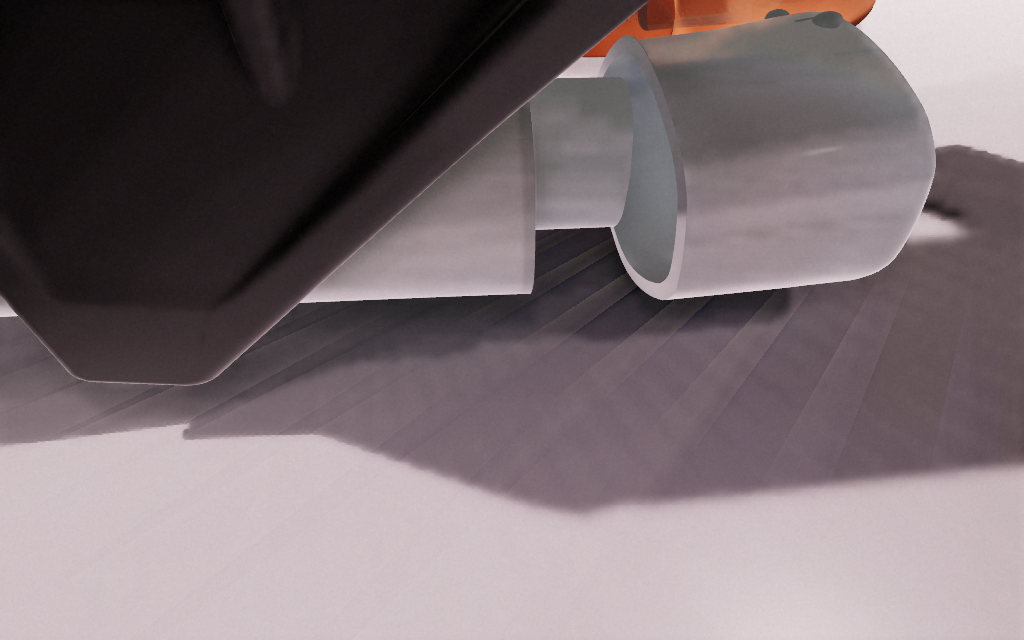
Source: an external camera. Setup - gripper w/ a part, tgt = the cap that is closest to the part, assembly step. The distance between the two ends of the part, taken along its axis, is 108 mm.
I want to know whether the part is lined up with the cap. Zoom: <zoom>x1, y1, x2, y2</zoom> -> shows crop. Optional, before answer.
<zoom>380, 0, 830, 450</zoom>
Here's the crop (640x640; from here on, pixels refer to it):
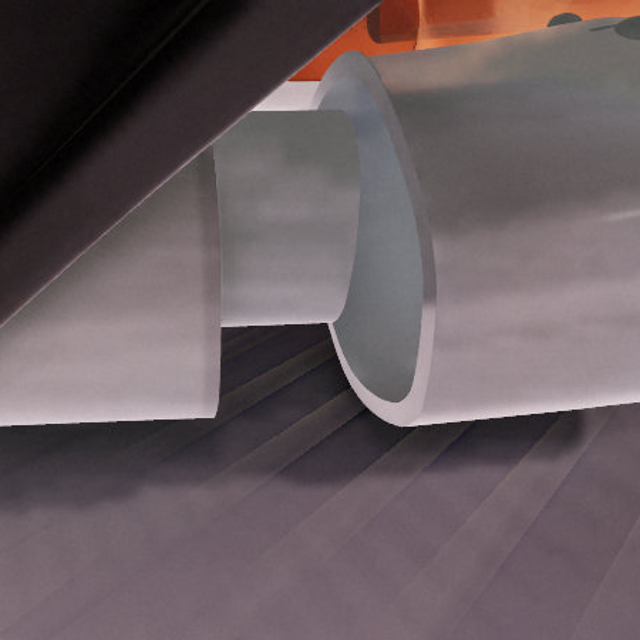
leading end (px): (331,221)
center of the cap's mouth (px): (351,238)
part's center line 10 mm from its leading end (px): (222,225)
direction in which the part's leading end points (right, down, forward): [1.00, -0.05, 0.05]
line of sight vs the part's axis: 74 deg
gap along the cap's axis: 2 mm
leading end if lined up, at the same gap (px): (328,241)

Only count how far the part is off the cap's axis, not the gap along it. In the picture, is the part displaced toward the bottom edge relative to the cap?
No

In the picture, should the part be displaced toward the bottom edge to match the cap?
Yes

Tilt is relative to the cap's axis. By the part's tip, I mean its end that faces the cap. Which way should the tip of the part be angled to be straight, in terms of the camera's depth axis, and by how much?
Toward the camera, 4°

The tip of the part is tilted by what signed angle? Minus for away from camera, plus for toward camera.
-4°

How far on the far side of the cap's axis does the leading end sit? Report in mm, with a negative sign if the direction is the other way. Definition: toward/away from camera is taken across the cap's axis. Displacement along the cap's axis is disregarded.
-2

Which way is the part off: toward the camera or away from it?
Toward the camera, 2 mm.
